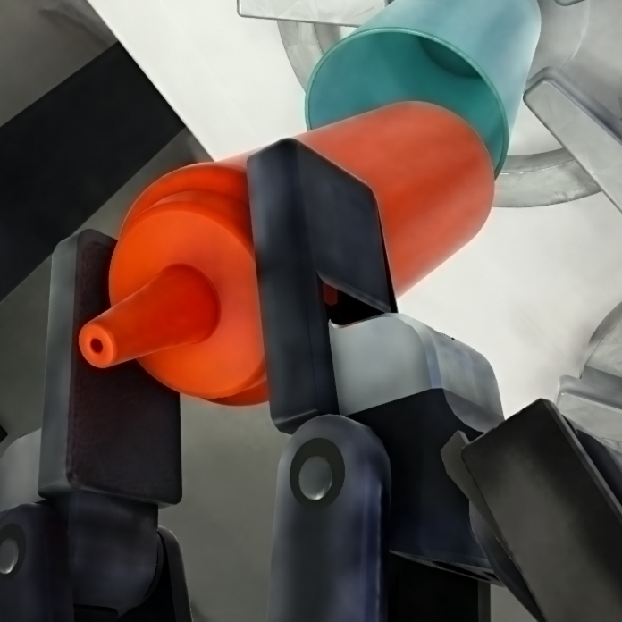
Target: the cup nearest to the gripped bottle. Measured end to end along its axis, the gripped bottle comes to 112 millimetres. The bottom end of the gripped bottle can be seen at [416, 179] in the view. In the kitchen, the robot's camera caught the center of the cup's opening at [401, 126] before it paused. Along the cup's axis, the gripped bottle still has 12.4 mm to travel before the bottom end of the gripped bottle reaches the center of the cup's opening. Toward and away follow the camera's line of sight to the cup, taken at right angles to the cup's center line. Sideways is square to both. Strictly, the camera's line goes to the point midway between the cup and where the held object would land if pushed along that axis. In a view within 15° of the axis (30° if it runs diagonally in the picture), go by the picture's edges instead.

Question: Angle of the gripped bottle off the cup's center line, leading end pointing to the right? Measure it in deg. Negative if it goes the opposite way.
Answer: 11.7
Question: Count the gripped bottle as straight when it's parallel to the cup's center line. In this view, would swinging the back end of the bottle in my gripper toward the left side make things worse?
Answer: Yes
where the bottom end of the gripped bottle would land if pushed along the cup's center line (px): [432, 152]
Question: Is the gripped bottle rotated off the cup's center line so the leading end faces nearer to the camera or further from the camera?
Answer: further
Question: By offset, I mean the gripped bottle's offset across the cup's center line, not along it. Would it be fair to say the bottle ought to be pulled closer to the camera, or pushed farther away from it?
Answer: pulled
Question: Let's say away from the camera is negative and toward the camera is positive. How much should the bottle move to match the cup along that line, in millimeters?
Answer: +1.6 mm
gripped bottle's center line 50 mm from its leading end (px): [320, 230]
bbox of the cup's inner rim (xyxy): [308, 31, 502, 212]
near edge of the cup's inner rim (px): [449, 48]
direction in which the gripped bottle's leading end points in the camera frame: [0.48, -0.16, 0.86]
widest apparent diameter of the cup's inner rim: 201 px
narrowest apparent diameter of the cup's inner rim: 170 px
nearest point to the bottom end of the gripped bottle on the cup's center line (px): [384, 152]
